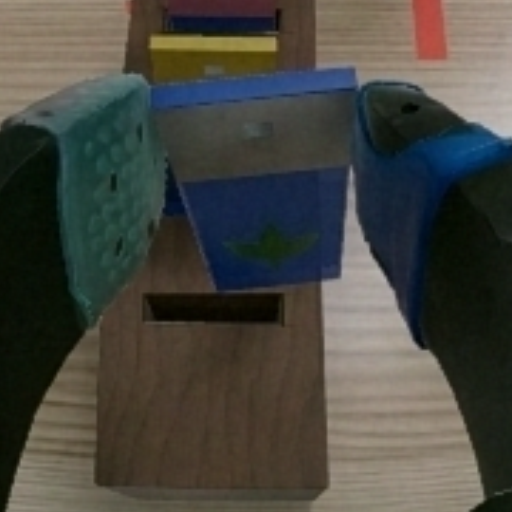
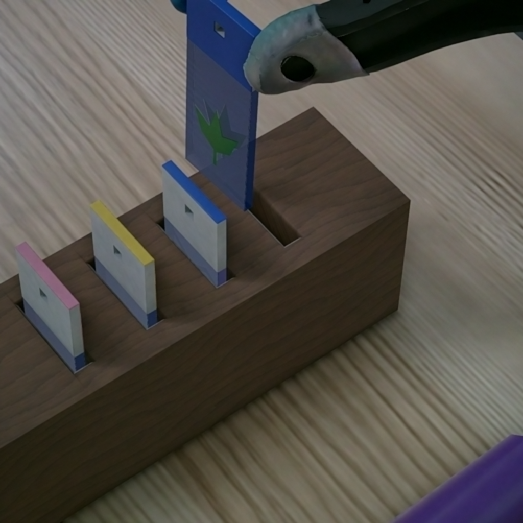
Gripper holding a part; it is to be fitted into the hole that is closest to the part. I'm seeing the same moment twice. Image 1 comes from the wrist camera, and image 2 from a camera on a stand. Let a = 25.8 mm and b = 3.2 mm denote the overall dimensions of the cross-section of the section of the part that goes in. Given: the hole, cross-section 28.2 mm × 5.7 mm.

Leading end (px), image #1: (277, 279)
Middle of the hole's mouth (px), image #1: (211, 309)
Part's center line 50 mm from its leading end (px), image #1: (263, 175)
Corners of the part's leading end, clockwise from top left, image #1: (214, 278), (339, 265), (341, 279), (215, 292)
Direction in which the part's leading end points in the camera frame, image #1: [-0.06, 0.52, 0.85]
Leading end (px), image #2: (218, 182)
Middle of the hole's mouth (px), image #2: (262, 209)
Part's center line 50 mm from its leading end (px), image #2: (222, 70)
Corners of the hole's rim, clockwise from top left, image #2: (223, 184), (241, 174), (301, 236), (284, 246)
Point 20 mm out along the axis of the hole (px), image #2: (263, 164)
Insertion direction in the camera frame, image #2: [-0.01, 0.61, 0.79]
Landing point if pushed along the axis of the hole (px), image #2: (218, 189)
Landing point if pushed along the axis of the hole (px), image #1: (277, 284)

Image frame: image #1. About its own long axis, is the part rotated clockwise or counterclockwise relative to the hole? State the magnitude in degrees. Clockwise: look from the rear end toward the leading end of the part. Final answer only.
Counterclockwise, 6 degrees

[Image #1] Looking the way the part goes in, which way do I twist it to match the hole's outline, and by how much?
Clockwise, 6°

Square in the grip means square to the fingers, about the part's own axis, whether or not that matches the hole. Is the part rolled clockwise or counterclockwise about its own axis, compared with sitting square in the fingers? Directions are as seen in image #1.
Counterclockwise

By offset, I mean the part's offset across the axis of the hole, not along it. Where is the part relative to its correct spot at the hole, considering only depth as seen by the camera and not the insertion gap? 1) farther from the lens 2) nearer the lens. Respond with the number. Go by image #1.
1

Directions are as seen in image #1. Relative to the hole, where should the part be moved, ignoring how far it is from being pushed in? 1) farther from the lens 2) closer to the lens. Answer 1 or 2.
2

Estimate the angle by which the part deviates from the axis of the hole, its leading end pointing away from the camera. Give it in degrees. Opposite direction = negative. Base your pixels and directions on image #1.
-1

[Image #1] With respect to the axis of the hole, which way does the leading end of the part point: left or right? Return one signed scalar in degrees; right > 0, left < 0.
3

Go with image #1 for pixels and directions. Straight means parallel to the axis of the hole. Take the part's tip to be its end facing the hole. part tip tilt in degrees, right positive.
3
